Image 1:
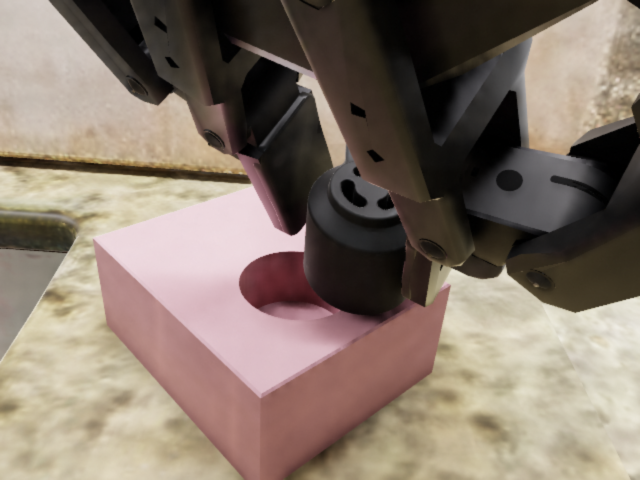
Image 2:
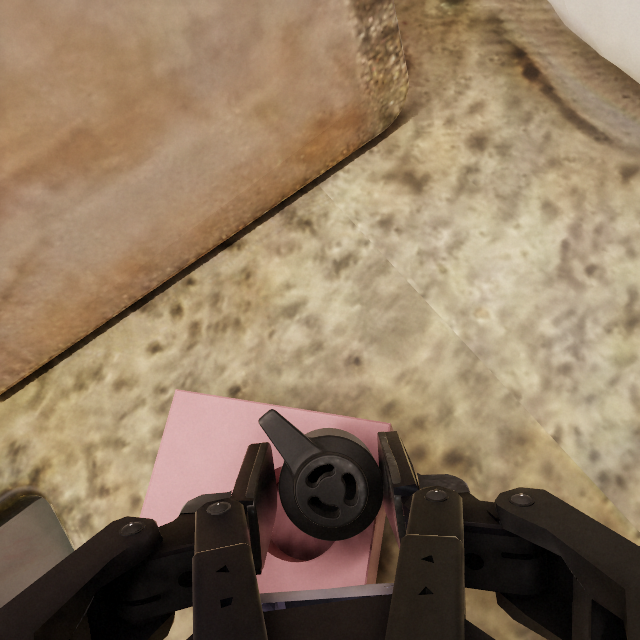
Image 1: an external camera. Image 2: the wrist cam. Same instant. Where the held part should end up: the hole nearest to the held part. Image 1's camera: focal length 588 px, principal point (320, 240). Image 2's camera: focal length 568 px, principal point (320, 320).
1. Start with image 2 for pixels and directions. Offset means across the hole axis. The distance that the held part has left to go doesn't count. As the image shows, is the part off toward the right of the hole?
Yes
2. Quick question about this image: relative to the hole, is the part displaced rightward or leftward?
It's displaced rightward.
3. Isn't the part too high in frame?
Yes
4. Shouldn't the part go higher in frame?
No
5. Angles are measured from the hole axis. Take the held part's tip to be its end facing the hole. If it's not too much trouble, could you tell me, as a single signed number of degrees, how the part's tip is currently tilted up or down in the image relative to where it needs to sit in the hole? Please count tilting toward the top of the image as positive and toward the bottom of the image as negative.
+14°
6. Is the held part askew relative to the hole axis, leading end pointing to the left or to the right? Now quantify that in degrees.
Left, 11°
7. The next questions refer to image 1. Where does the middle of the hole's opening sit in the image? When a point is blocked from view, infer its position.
(297, 282)
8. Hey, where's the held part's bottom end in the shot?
(358, 267)
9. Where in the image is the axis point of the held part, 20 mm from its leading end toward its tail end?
(368, 219)
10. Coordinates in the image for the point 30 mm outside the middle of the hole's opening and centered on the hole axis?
(301, 185)
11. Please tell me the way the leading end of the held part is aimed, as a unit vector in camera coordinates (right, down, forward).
[-0.07, 0.65, 0.76]
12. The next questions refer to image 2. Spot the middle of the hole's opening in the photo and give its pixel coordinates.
(296, 511)
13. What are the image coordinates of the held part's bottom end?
(329, 473)
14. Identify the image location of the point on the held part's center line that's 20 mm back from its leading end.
(331, 483)
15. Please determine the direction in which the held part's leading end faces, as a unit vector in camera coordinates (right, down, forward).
[-0.01, 0.13, 0.99]
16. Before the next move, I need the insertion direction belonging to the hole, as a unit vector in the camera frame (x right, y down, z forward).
[0.19, 0.36, 0.91]
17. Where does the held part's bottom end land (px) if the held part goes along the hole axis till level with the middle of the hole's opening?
(332, 475)
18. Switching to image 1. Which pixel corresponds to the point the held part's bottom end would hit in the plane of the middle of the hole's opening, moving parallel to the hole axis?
(357, 281)
